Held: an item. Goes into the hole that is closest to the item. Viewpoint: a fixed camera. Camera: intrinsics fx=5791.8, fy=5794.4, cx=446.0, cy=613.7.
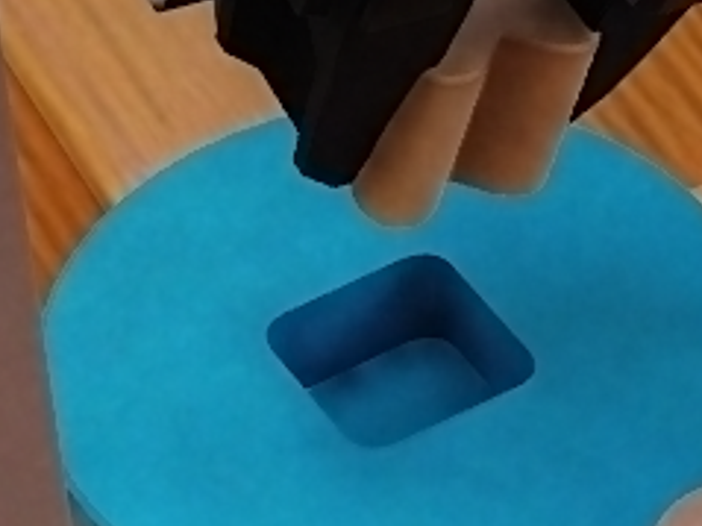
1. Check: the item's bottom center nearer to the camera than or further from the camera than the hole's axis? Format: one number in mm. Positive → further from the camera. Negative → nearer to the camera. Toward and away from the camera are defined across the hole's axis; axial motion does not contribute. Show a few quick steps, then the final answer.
Bottom at (410, 136), hole at (399, 349)
Gap along the axis ≈ 38.5 mm
Pushed straight in, it lands at (424, 360)
Its miss has a component of 12.0 px nearer to the camera
Scale that way ≈ 5.83 px/mm
Offset = 12.0 / 5.83 = 2.1 mm
Answer: -2.1

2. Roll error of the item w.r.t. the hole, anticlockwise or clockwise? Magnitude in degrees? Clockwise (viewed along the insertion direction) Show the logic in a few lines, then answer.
Across its bottom, its midline runs from (352, 61) to (470, 212)
Matched to the hole, that would run from (355, 60) to (467, 213)
So it's rolled about 2° anticlockwise
Answer: 2° anticlockwise

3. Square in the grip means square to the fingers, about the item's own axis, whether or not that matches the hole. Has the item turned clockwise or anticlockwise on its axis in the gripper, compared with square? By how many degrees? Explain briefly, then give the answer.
Across its bottom, its midline runs from (352, 61) to (470, 212)
Square in the fingers, that would run from (353, 60) to (469, 212)
So it's rolled about 1° anticlockwise
Answer: 1° anticlockwise

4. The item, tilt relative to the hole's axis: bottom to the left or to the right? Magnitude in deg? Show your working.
Bottom at (410, 136)
10 mm back along its center line: (432, 76)
If it were straight, that would be at (407, 74)
The difference has a component of 24.8 px to the right
At about 8.51 px/mm, that's 24.8 / 8.51 = 2.9 mm
Its rear end leans asin(2.9 / 10) = 17° that way, so its bottom points to the left
Answer: 17° left

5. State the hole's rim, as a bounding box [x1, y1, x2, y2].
[252, 243, 547, 459]

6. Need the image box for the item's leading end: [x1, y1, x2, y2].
[263, 36, 557, 238]

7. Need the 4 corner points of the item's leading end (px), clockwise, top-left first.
(263, 85), (439, 36), (557, 186), (381, 238)

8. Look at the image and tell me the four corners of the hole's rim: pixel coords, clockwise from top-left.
(252, 327), (433, 243), (547, 372), (364, 459)

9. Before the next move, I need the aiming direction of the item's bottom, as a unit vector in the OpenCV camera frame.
[-0.25, 0.64, 0.73]
